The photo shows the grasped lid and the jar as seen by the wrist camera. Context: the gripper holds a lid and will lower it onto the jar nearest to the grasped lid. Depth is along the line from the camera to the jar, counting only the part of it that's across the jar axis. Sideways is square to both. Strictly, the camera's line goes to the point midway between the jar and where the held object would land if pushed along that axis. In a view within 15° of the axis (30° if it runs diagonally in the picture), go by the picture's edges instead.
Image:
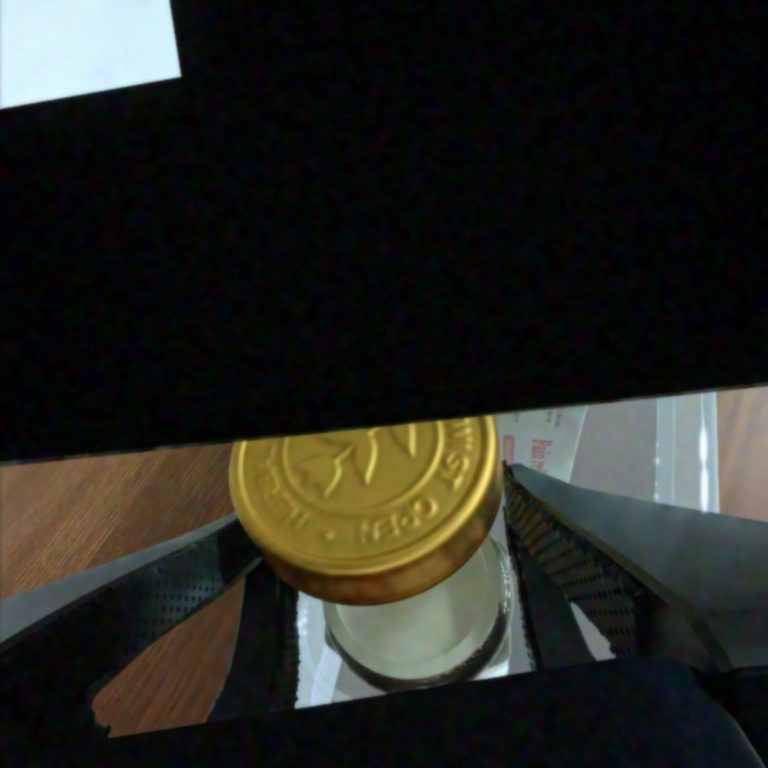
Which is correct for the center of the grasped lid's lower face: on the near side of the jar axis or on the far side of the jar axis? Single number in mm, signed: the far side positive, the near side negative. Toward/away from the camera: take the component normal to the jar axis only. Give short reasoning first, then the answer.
Leading end at [372, 476], jar at [408, 577]
Gap along the axis ≈ 31.5 mm
Pushed straight on, it lands at [401, 538]
Its miss has a component of 37.4 px to the far side
Scale that way ≈ 4.98 px/mm
Offset = 37.4 / 4.98 = 7.5 mm
=> 7.5
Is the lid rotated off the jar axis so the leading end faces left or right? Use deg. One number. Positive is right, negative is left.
-3
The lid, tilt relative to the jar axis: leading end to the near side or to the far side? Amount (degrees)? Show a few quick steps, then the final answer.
If it were straight, the lid would be seen about 26° from end-on
It's seen about 32° from end-on
Its top leans 32 - 26 = 6° to the far side, so its leading end points to the near side
=> 6° to the near side
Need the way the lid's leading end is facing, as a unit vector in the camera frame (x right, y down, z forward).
[0.16, 0.63, 0.76]
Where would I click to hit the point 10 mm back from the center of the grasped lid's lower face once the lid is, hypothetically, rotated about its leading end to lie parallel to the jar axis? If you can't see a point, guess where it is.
[358, 448]
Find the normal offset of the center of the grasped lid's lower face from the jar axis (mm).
7.8
